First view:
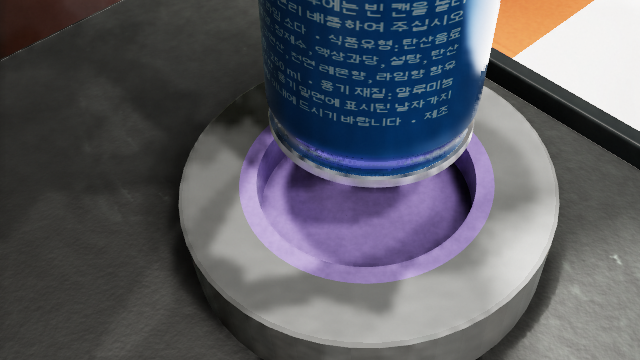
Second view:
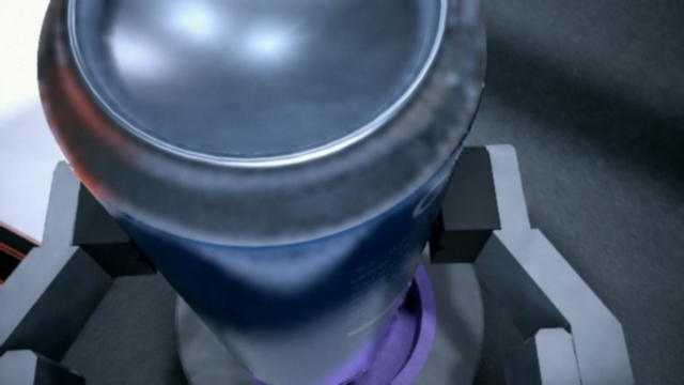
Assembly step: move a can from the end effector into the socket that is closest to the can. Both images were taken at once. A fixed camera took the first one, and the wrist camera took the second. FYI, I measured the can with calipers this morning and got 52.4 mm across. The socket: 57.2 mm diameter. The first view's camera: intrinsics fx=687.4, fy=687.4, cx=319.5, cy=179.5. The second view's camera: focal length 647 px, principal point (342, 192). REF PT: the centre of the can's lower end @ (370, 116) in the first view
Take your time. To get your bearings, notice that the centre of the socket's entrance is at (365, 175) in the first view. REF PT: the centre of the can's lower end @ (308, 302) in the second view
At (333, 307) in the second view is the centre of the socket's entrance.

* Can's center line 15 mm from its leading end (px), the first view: (373, 67)
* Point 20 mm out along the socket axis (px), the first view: (364, 120)
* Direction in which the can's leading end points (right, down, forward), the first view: [0.01, 0.70, 0.71]
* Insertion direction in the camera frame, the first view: [0.06, 0.65, 0.76]
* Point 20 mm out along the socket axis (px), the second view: (338, 292)
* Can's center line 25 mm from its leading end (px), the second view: (304, 279)
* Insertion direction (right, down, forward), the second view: [-0.09, 0.38, 0.92]
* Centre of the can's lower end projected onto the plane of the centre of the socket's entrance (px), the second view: (306, 312)
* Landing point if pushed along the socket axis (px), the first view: (370, 151)
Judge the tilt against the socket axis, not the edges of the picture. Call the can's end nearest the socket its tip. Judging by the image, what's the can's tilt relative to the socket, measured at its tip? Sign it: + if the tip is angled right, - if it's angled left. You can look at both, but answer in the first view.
-2.8°
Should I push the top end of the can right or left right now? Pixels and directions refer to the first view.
Left
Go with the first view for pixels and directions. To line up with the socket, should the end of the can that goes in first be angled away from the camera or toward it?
away
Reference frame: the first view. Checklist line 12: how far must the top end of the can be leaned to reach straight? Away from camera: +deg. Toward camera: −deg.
-4.3°
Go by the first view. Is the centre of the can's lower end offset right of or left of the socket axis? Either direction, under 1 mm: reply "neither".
Right
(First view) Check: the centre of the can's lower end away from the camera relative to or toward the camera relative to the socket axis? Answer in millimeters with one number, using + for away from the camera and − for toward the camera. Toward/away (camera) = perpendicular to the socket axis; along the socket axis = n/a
8.6
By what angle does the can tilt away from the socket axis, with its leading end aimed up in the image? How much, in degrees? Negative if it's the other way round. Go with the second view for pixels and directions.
-1.1
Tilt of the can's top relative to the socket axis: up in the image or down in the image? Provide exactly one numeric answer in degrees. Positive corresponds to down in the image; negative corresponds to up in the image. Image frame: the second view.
-1.1
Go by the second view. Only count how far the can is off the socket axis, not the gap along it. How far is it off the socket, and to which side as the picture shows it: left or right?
8.6 mm to the left
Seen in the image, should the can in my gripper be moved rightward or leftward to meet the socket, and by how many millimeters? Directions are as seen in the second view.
Rightward, 8.6 mm
